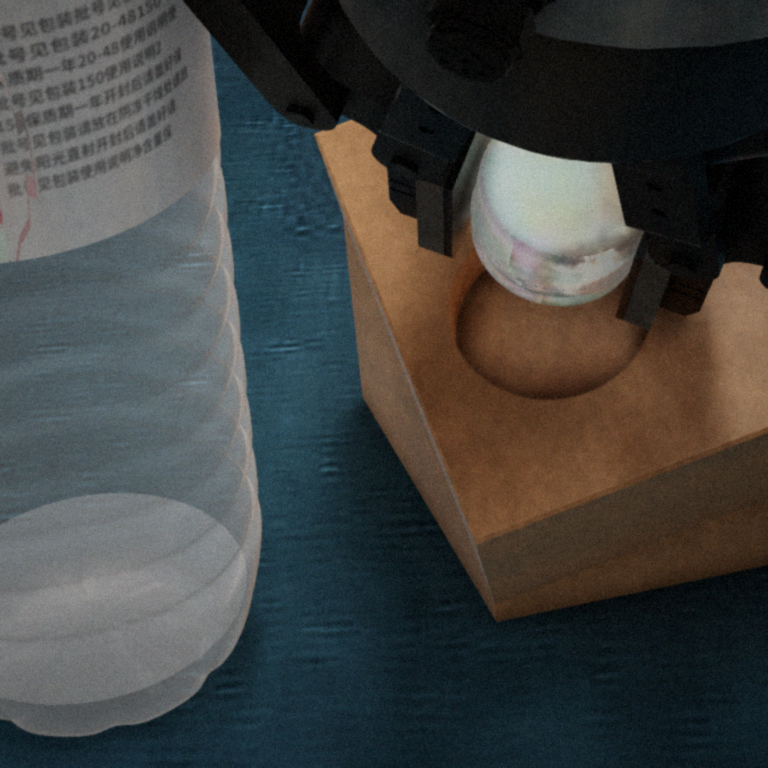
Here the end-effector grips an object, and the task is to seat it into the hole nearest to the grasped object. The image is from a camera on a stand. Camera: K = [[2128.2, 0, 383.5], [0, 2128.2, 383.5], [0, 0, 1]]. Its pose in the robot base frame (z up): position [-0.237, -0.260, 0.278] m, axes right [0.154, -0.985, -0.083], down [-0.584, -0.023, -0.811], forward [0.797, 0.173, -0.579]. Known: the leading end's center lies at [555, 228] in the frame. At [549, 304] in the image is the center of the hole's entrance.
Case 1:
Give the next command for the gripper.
Tilt the object's back end 11° to the left and 3° further from the camera, pivoting on its leading end. Shift the object 3.5 mm to the left and 8.2 mm nearer to the camera. Then slide it straight in.

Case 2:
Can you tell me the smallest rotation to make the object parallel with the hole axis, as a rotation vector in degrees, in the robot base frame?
[-9, 0, -6]

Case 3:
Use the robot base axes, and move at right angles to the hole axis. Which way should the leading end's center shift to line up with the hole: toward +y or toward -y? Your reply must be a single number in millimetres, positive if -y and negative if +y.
-1.7

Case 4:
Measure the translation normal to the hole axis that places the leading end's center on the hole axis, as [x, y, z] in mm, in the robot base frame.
[-7.5, 1.7, -4.4]

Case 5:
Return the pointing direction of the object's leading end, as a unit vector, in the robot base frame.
[0.50, 0.19, -0.84]

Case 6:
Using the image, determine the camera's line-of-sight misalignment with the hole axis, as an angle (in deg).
26°

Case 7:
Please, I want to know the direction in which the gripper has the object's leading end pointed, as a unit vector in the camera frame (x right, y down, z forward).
[-0.04, 0.39, 0.92]

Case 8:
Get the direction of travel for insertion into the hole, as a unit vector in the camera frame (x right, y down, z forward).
[0.15, 0.40, 0.90]

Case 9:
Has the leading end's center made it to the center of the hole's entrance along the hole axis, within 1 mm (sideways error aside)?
no

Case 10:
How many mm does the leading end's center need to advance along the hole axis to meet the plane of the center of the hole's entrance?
13.8 mm

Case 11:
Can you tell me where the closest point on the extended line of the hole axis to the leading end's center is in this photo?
[543, 271]

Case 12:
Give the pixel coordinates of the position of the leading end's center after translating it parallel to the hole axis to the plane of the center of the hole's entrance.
[561, 262]
